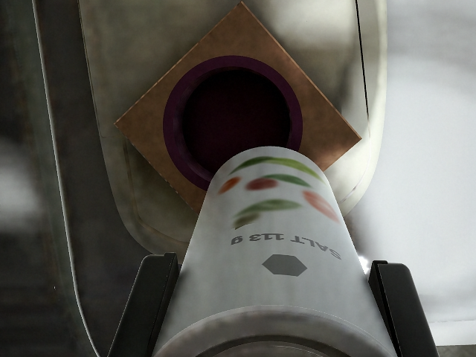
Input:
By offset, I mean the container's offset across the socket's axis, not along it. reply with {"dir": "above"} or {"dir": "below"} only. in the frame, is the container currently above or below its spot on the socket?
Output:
{"dir": "below"}
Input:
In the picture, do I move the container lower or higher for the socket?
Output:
Move it higher in the picture.
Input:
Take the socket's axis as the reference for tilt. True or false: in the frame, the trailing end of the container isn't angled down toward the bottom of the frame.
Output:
False
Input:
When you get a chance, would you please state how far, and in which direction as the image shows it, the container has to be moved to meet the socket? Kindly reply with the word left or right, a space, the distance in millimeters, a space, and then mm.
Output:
left 14 mm
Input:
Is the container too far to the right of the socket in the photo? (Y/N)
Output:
Y
